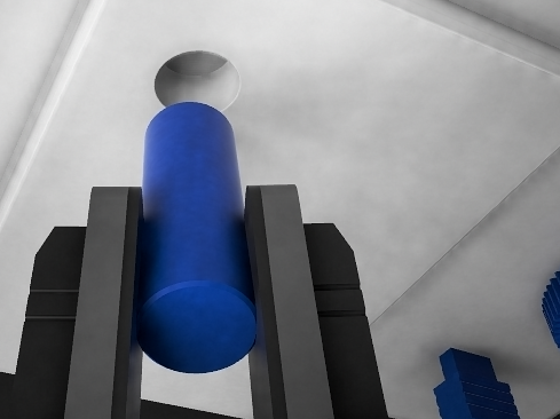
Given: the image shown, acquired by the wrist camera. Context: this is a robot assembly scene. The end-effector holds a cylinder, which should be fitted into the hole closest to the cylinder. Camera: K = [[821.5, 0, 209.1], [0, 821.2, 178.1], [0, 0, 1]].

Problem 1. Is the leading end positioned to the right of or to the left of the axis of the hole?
Left
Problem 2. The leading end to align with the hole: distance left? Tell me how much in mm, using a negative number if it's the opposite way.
-2.0
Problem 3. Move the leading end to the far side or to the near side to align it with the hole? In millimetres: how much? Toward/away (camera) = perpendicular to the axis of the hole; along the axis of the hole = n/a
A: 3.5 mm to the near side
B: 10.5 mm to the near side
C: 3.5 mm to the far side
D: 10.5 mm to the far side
C
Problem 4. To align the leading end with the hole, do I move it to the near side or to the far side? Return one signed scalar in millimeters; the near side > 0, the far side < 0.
-3.5
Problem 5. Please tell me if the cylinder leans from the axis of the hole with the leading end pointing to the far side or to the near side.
Far side
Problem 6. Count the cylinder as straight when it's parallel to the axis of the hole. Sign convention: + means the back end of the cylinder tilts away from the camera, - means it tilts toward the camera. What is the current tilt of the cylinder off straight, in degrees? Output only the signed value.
-14
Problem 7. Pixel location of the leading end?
[189, 140]
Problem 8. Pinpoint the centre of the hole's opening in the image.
[197, 85]
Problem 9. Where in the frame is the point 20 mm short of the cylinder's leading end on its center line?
[192, 203]
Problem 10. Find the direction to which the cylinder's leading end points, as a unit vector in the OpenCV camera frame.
[-0.04, -0.54, 0.84]
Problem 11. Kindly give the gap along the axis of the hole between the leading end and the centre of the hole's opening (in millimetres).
19.4
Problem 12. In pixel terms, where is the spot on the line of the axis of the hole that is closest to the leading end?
[201, 154]
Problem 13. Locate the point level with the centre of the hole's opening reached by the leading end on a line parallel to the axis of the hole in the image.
[186, 72]
